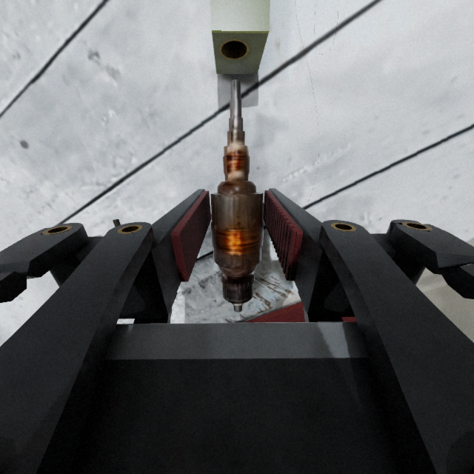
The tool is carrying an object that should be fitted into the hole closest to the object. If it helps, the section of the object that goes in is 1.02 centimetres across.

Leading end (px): [235, 81]
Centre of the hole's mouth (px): [234, 50]
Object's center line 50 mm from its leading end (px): [236, 177]
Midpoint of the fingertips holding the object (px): [236, 205]
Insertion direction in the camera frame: [-0.02, -0.95, -0.31]
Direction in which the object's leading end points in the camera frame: [-0.01, -0.96, -0.30]
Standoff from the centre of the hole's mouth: 17 mm
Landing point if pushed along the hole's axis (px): [234, 41]
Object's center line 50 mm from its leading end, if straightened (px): [237, 177]
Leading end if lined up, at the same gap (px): [234, 87]

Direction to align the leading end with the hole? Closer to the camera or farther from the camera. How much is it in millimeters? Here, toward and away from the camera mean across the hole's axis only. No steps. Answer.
Farther, 7 mm

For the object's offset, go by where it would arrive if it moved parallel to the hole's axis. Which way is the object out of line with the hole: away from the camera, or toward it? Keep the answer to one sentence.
It is out of line toward the camera.

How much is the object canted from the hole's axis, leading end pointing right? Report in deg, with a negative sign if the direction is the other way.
0

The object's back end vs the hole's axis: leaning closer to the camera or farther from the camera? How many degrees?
Closer, 1 deg

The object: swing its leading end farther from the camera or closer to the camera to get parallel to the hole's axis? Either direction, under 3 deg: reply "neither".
neither
